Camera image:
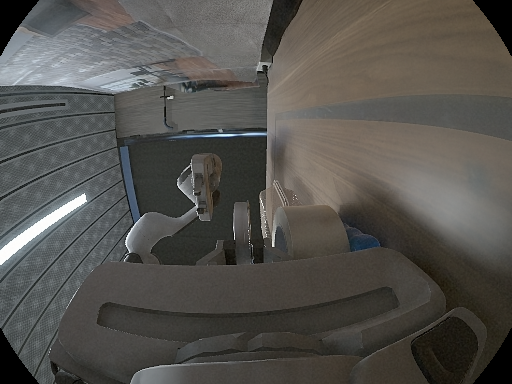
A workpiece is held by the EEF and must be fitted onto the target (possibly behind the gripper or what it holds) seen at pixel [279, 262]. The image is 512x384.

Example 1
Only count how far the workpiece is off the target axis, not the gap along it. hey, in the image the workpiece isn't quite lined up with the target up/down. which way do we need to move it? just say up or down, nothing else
down
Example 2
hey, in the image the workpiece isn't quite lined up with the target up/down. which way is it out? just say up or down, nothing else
up
